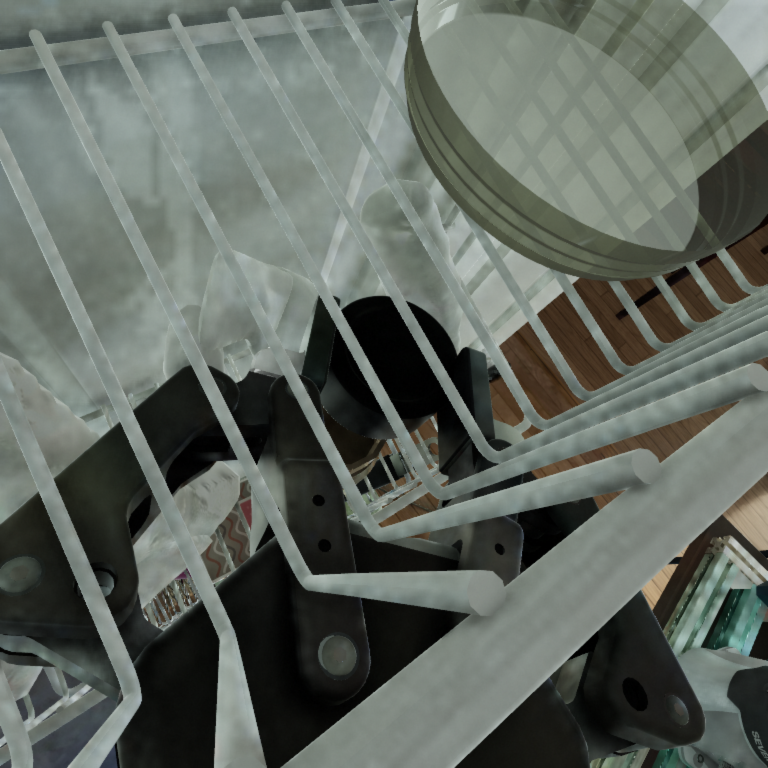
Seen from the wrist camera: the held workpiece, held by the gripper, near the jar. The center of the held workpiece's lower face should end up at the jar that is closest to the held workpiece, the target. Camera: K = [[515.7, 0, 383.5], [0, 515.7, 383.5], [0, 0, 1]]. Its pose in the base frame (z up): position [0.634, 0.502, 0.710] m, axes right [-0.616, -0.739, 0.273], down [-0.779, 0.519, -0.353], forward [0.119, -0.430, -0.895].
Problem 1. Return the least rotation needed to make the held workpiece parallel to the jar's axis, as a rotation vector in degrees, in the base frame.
[-8, -2, 0]
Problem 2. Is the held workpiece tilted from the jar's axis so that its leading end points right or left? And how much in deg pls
5.0° left
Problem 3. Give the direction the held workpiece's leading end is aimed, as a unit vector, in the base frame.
[-0.03, 0.14, -0.99]
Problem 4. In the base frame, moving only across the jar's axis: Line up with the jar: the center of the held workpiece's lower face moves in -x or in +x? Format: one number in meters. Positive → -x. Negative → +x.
0.0012
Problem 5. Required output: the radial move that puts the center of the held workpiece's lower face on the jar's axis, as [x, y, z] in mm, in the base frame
[-1.2, 12.1, 0.0]
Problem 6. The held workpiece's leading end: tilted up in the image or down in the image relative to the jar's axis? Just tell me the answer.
Down
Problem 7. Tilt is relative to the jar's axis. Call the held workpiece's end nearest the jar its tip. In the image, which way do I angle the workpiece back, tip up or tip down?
Tip up
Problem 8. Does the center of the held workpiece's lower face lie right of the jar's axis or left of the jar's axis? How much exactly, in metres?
0.0085 m right
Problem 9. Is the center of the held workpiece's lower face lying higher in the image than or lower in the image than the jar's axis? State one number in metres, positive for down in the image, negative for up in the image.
-0.0087
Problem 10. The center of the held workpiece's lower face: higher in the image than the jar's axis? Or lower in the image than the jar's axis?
Higher
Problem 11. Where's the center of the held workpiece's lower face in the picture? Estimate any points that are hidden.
(375, 379)
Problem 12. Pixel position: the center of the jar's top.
(339, 417)
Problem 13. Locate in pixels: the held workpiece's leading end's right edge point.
(434, 388)
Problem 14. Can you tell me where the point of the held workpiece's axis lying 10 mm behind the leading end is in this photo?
(386, 365)
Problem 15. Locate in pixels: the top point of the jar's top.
(341, 367)
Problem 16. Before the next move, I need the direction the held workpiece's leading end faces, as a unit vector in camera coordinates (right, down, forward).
[-0.35, 0.44, 0.82]
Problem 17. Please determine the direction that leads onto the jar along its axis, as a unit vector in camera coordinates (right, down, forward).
[-0.27, 0.35, 0.90]
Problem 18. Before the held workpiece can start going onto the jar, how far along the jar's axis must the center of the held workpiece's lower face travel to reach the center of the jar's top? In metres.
0.0185 m
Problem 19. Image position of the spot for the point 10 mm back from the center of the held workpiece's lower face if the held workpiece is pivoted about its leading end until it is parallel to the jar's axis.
(383, 368)
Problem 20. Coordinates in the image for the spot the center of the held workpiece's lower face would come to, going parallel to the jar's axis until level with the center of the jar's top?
(362, 396)
